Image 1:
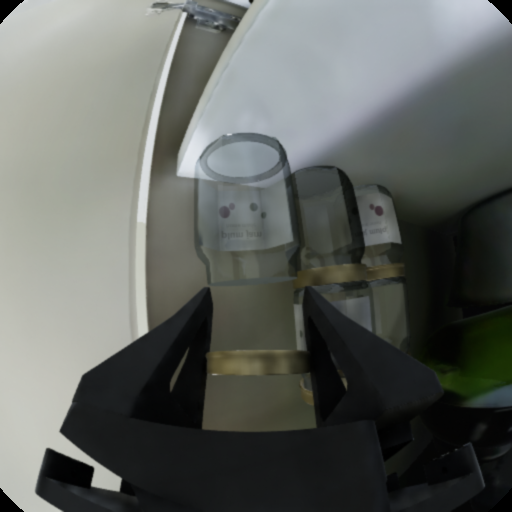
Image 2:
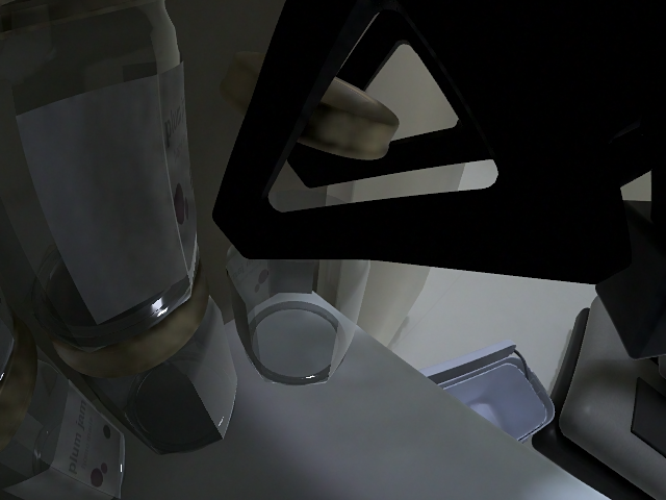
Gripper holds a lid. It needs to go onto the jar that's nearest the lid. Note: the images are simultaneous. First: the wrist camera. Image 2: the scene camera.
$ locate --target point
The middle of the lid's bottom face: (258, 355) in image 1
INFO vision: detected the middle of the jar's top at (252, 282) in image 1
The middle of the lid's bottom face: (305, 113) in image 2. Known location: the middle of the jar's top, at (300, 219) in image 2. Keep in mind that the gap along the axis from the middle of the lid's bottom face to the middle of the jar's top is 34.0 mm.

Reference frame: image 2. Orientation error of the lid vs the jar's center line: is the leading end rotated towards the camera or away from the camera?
away

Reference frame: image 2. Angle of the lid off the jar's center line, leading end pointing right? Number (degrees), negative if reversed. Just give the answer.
-18

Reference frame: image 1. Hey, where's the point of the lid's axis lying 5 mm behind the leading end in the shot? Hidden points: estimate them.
(258, 365)

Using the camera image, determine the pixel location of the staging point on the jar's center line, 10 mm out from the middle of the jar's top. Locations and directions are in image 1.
(254, 304)

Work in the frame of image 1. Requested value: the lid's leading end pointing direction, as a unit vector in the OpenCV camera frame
[-0.01, -0.88, 0.48]

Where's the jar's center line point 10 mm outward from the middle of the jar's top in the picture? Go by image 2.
(301, 191)

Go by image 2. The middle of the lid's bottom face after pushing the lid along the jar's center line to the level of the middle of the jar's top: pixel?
(299, 219)

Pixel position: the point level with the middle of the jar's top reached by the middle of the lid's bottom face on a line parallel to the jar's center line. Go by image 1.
(252, 282)

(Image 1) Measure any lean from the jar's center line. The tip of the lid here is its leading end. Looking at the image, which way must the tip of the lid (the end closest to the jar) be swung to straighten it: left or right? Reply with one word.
left

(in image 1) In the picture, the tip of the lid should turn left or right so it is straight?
left
